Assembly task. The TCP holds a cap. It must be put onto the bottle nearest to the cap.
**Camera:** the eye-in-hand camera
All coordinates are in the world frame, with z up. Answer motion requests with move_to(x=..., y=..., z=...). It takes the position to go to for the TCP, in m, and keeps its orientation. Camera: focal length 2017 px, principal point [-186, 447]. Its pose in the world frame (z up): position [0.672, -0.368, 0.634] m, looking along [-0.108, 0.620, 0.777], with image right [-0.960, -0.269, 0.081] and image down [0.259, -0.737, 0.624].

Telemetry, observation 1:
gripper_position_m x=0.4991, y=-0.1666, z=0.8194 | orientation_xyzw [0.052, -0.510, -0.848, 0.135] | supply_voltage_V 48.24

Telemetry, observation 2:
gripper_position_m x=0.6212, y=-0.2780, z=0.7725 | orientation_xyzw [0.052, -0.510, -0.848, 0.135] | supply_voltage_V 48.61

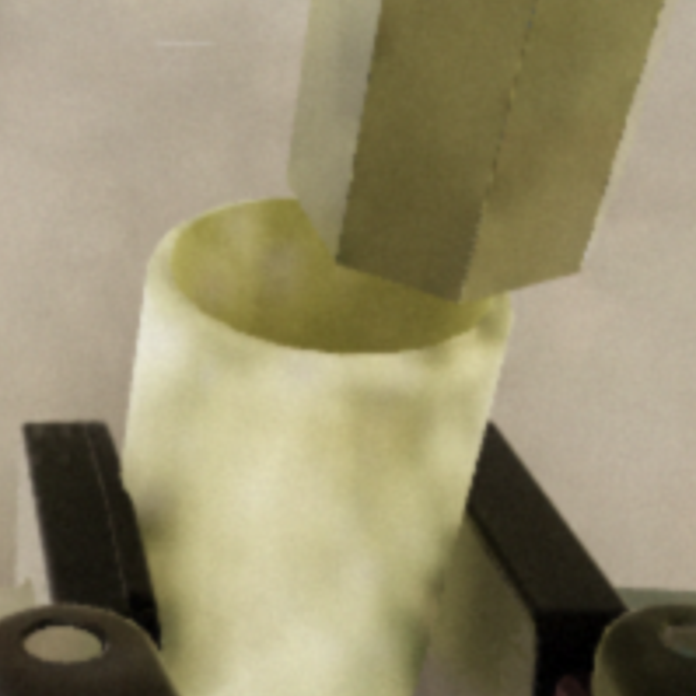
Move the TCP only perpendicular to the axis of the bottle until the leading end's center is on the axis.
move_to(x=0.6154, y=-0.2812, z=0.7725)
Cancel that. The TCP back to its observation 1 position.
move_to(x=0.4991, y=-0.1666, z=0.8194)
